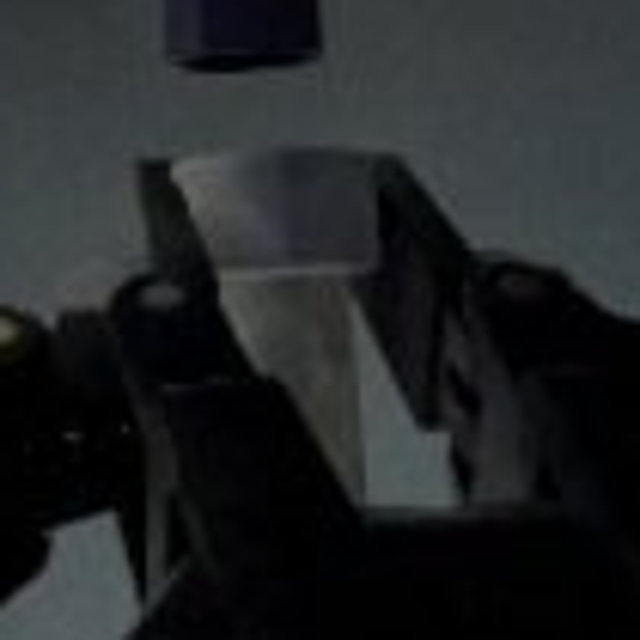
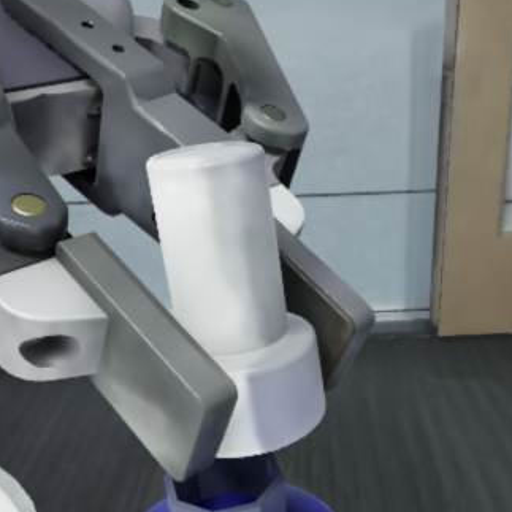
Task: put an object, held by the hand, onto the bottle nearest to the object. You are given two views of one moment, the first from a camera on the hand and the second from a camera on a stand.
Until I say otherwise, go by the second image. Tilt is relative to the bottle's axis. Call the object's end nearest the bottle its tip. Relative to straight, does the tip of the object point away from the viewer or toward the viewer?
toward

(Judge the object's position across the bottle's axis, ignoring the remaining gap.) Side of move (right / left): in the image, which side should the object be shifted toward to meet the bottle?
Left

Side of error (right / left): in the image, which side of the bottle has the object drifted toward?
Right

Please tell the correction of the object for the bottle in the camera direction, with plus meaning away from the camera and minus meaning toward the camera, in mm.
+1.2 mm

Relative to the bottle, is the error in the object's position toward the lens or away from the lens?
Toward the lens

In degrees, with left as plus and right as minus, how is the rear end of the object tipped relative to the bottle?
+3°

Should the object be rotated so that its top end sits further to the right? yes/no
yes

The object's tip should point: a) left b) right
a
